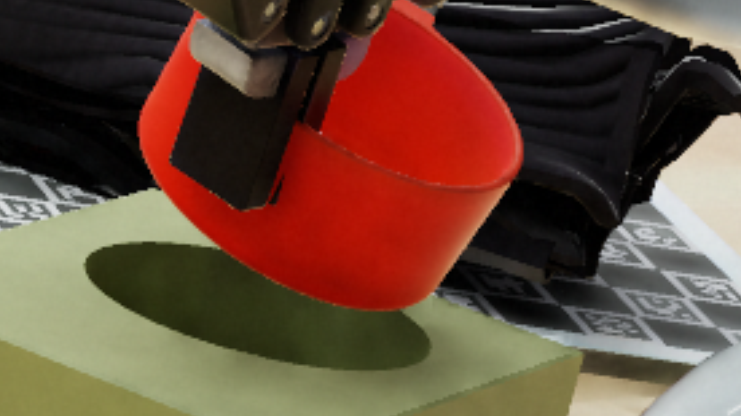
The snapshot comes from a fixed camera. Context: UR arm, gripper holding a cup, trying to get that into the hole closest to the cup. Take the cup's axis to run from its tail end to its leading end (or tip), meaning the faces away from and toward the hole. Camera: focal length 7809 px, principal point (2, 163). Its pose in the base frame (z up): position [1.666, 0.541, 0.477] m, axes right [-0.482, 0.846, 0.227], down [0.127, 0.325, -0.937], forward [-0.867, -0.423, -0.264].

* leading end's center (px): (284, 205)
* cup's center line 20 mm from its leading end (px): (331, 130)
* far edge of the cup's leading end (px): (312, 136)
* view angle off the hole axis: 74°
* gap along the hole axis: 19.7 mm
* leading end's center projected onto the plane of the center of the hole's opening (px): (262, 295)
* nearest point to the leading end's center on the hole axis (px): (280, 215)

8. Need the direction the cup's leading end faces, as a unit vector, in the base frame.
[-0.08, -0.33, -0.94]

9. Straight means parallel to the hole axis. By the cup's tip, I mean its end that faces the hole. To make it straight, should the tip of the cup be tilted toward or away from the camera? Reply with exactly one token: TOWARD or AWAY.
TOWARD

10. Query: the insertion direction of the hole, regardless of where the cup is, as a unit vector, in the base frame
[0.00, 0.00, -1.00]

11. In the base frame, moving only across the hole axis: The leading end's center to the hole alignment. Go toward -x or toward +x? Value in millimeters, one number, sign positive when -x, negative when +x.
-7.7

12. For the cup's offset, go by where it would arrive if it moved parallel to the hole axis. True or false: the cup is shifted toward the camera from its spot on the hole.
False
